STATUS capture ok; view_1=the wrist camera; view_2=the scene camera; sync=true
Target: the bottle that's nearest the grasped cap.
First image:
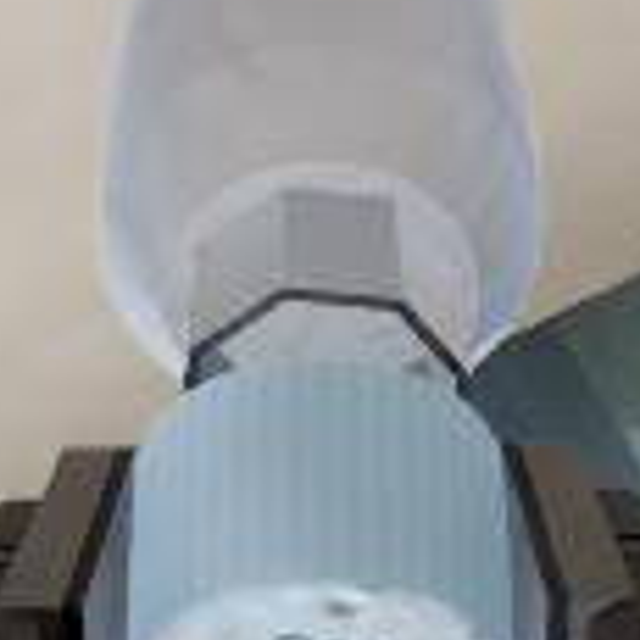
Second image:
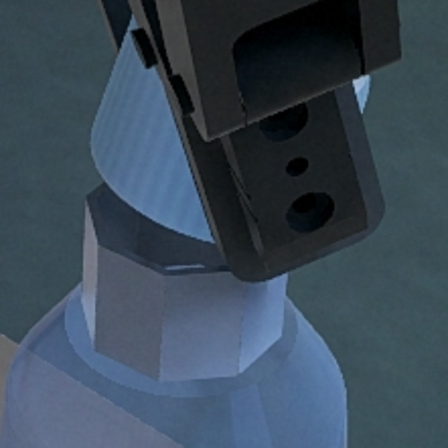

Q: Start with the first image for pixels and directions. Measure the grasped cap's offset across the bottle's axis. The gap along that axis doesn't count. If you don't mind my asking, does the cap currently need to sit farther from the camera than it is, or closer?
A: closer

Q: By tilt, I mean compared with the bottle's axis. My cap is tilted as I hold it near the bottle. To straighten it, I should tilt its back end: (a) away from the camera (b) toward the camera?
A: b

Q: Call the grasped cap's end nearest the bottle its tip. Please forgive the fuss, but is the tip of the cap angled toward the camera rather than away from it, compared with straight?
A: Yes
